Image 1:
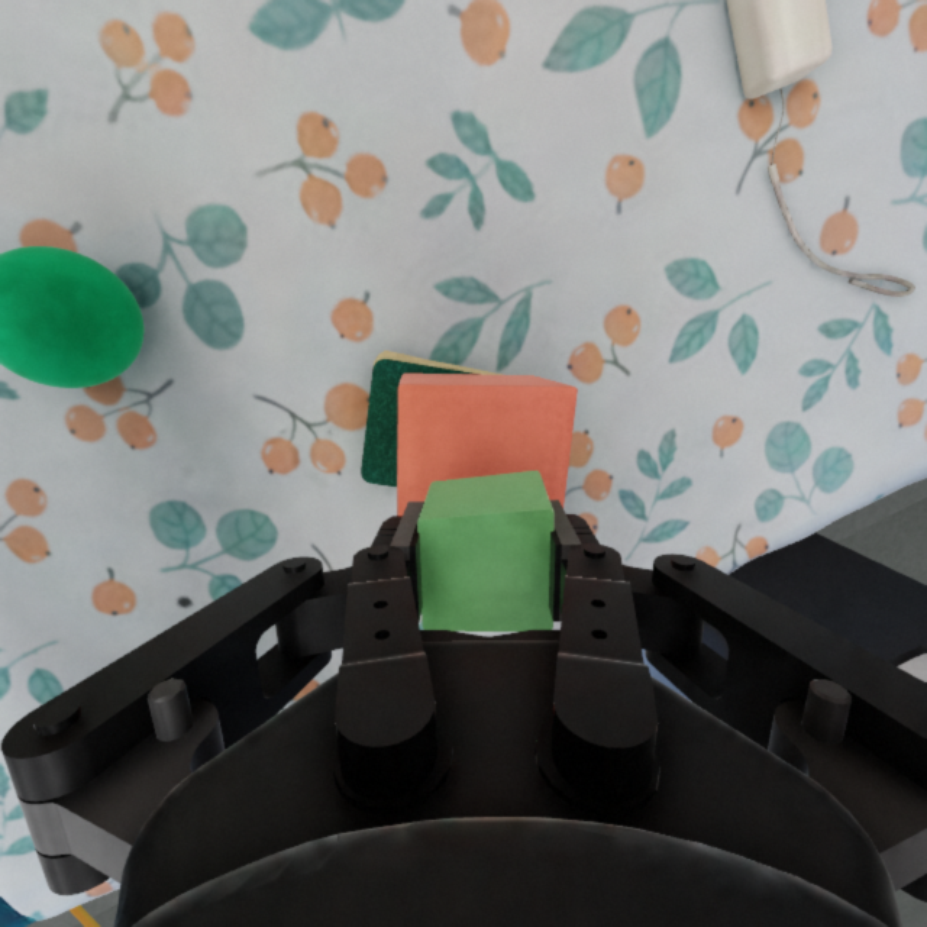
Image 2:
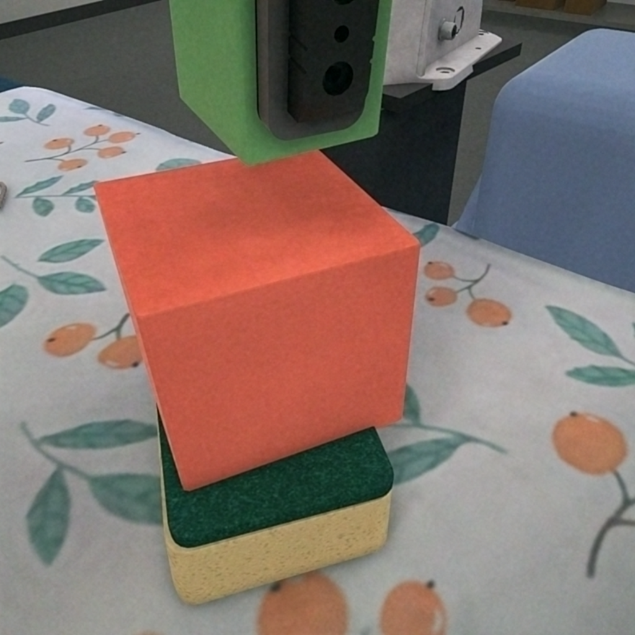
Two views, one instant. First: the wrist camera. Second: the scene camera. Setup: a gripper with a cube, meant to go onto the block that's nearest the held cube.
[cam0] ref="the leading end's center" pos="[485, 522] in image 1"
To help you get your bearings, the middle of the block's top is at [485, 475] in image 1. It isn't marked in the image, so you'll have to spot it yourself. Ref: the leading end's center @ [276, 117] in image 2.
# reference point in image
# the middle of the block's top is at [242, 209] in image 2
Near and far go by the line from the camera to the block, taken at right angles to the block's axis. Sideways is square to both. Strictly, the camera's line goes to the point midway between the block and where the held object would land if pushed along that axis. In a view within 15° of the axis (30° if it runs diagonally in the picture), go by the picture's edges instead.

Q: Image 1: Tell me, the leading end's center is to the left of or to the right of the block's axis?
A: left

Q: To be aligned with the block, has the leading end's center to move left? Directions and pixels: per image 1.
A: no

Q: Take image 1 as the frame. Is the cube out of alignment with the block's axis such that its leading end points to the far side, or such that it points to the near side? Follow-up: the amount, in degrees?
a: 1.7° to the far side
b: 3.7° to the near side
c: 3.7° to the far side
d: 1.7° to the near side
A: c

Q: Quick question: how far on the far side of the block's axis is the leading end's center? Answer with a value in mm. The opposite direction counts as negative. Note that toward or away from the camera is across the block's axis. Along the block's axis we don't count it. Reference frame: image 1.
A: 8.0

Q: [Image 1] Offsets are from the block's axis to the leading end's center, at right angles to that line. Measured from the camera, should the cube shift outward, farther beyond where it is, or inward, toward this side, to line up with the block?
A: Inward

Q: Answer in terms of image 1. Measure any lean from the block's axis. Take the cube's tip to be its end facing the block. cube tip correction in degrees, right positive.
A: -6.2
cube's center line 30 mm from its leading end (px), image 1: [487, 559]
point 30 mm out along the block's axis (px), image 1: [498, 499]
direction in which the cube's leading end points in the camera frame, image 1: [0.02, -0.23, 0.97]
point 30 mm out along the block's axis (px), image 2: [230, 99]
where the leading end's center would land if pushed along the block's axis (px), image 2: [282, 206]
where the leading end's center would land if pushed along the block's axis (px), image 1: [476, 500]
